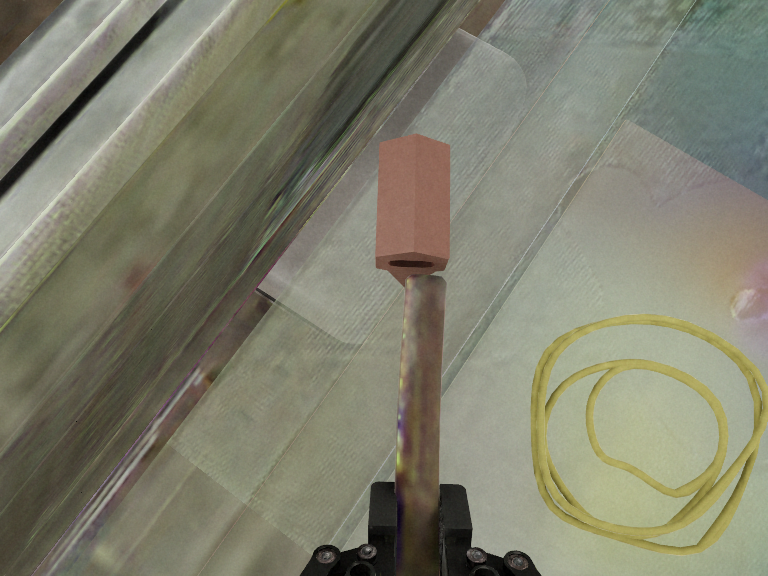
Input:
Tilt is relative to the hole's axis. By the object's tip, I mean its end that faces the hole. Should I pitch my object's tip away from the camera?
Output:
Yes.
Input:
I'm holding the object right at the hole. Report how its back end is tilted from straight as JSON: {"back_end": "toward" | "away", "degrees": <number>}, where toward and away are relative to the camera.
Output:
{"back_end": "away", "degrees": 3}
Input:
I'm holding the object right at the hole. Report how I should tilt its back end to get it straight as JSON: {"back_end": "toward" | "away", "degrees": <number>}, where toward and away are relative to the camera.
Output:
{"back_end": "toward", "degrees": 3}
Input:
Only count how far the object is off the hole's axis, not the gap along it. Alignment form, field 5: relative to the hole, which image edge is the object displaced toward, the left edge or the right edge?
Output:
Right edge
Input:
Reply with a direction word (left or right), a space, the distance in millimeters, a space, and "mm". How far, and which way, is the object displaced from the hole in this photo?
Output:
right 4.7 mm
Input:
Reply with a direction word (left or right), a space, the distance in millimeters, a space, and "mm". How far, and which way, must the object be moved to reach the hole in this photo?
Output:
left 4.7 mm
